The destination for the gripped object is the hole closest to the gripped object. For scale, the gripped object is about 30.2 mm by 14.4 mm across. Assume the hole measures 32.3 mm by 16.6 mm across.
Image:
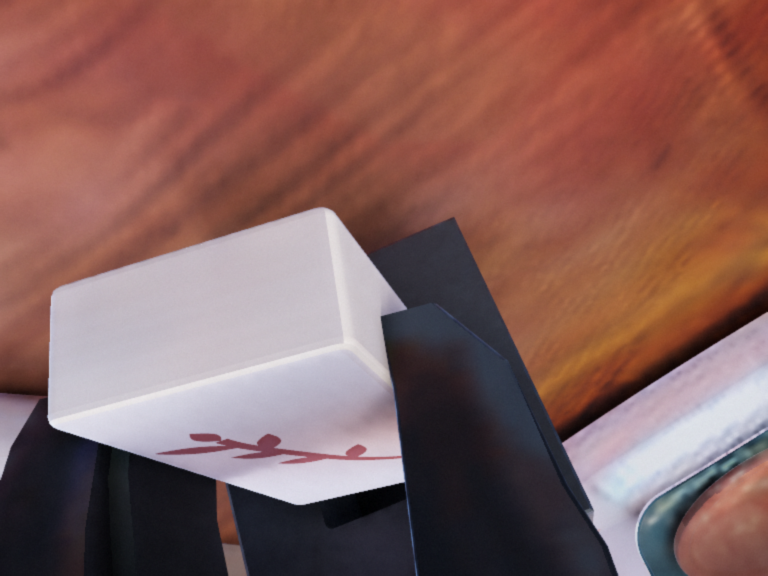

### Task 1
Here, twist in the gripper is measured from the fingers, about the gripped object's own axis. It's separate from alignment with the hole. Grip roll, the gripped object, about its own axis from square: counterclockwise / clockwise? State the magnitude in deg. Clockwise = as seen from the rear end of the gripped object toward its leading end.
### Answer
0°

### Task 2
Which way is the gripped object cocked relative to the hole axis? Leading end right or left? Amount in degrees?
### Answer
4° right

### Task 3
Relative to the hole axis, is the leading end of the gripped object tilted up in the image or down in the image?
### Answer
up

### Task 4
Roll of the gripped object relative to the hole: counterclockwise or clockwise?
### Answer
clockwise

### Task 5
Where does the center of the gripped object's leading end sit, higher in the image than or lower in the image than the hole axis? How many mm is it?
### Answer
1 mm lower

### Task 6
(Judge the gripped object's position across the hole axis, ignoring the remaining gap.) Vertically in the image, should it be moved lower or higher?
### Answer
Higher

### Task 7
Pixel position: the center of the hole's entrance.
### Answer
[400, 449]

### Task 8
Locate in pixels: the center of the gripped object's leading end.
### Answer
[379, 442]

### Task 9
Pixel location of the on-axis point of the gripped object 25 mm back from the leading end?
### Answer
[323, 405]

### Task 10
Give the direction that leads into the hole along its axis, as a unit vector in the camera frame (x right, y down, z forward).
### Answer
[0.22, 0.44, 0.87]

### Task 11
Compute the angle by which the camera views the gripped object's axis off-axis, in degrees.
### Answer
20

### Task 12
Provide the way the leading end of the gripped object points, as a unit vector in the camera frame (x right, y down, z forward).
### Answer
[0.29, 0.37, 0.88]

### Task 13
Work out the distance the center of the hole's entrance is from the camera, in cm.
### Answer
13.5 cm

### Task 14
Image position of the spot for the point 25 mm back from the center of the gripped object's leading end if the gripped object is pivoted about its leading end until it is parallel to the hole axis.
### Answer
[336, 391]

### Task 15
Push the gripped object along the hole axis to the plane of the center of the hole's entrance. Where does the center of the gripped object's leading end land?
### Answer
[392, 457]
